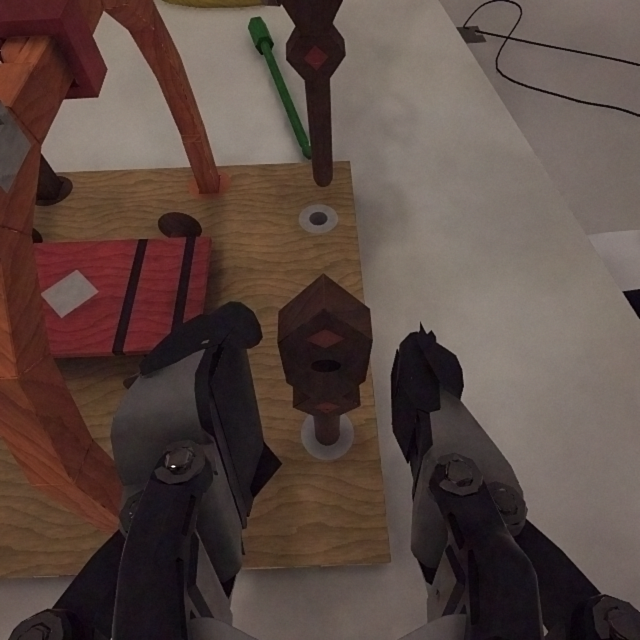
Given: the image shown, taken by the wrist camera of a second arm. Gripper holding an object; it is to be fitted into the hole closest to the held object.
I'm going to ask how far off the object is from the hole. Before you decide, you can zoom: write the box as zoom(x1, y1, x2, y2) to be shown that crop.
zoom(240, 80, 390, 230)
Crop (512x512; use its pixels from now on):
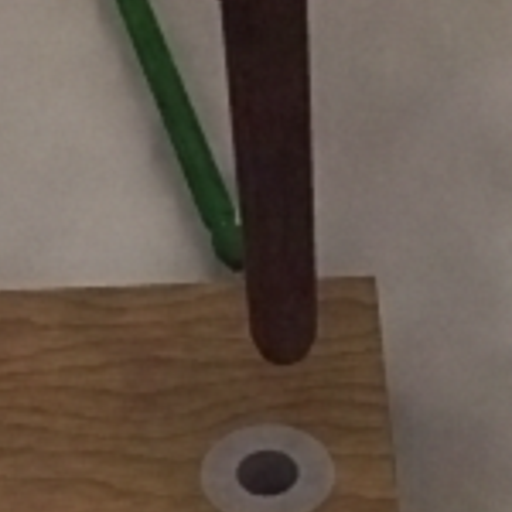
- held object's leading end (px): (284, 345)
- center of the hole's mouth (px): (267, 472)
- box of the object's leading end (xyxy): [255, 323, 313, 368]
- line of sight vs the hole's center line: 44°
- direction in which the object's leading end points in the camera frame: [0.05, 0.41, 0.91]
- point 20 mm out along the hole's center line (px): (264, 387)
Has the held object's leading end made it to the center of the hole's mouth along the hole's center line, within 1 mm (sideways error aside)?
no
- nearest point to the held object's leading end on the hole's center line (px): (263, 349)
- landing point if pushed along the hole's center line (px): (286, 469)
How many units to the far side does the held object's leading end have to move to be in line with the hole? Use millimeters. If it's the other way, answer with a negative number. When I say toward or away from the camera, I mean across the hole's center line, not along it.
-0.8
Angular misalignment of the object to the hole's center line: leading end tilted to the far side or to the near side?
far side
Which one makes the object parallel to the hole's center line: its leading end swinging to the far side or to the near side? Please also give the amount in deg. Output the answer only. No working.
6° to the near side
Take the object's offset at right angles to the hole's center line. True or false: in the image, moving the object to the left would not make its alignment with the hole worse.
True
